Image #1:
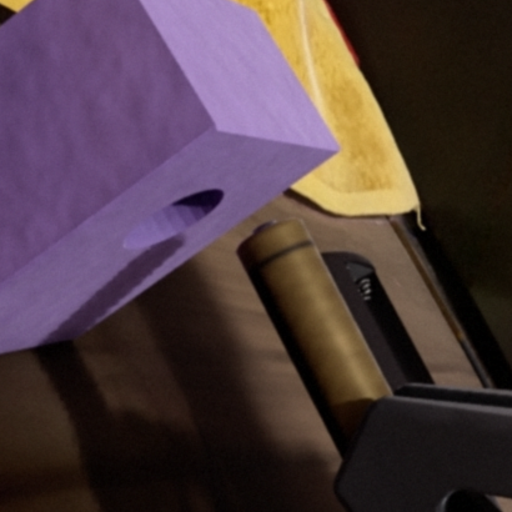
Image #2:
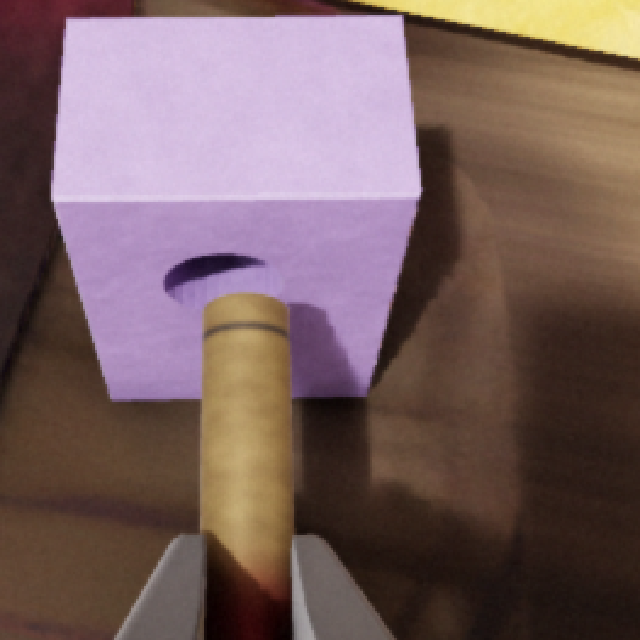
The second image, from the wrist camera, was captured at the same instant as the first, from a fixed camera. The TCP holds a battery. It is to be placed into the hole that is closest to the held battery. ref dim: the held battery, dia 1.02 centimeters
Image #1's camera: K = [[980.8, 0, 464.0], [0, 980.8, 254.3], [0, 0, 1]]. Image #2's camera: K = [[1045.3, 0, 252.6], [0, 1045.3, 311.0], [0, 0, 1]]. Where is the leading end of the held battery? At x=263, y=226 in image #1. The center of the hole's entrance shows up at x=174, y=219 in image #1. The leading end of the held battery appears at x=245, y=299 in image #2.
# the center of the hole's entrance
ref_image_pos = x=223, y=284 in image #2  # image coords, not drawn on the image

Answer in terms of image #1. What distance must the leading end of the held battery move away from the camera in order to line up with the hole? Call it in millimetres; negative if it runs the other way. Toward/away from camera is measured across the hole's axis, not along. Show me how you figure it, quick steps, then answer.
Image #1: leading end at x=263, y=226, hole at x=174, y=219
Image #2: leading end at x=245, y=299, hole at x=223, y=284
Let g be the gap along the axis, d the offset away from image #1's camera, and s the offset to the right in image #1
s ≈ 10.1 mm
In image #1 it looks 6.9 mm out along the axis: 0.96 g + 0.27 d - 0.01 s = 6.9
In image #2 it looks 2.6 mm across the axis (right is positive): 0.92 d + 0.39 s = 2.6
Solving: g = 7.7 mm, d = -1.5 mm
Answer: 1.5
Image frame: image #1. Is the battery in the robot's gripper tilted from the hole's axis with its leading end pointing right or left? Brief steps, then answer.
Leading end at x=263, y=226
20 mm back along its center line: x=328, y=351
If it were straight, that would be at x=337, y=346
The difference has a component of 9.6 px left
At about 7.23 px/mm, that's 9.6 / 7.23 = 1.3 mm
Its back end leans asin(1.3 / 20) = 4° that way, so its leading end points right
Answer: right
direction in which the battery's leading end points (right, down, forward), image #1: [-0.47, -0.88, 0.08]
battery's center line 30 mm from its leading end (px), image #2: x=247, y=554
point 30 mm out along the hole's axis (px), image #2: x=225, y=508
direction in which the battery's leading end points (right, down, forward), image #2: [-0.01, -0.91, 0.40]
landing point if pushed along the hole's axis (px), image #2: x=244, y=244
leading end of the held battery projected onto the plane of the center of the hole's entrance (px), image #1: x=236, y=181
